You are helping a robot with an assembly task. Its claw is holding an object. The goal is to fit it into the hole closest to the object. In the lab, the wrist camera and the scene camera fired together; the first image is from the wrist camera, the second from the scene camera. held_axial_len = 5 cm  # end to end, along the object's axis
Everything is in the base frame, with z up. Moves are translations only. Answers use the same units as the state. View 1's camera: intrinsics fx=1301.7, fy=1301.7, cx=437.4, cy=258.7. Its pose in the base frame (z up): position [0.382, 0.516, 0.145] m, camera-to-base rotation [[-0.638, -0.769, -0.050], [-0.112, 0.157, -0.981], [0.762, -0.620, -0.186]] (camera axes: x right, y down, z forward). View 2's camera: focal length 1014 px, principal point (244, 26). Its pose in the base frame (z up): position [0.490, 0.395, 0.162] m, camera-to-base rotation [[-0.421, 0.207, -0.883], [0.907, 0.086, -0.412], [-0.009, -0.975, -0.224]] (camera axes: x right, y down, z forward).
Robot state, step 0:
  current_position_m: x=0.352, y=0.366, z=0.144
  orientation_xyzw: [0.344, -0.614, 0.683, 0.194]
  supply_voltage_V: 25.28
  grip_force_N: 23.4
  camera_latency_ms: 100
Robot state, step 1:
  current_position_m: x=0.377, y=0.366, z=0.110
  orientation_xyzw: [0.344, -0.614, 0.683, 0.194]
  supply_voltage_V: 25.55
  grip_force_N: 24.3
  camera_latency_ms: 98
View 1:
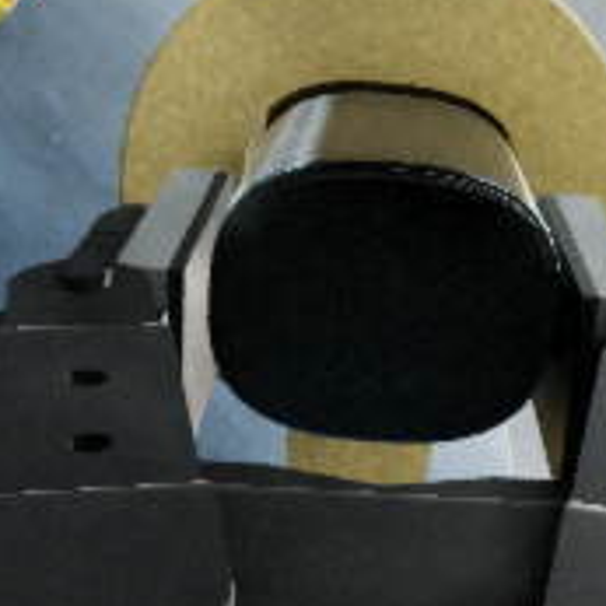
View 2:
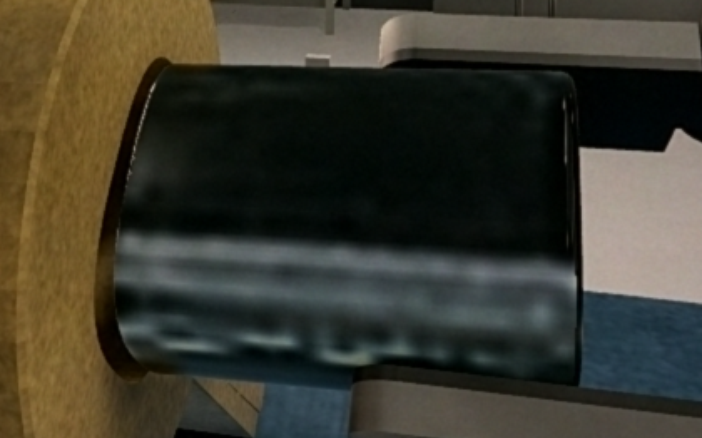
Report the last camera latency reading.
98 ms
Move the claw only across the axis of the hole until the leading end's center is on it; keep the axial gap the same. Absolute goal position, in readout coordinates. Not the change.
x=0.378, y=0.366, z=0.110
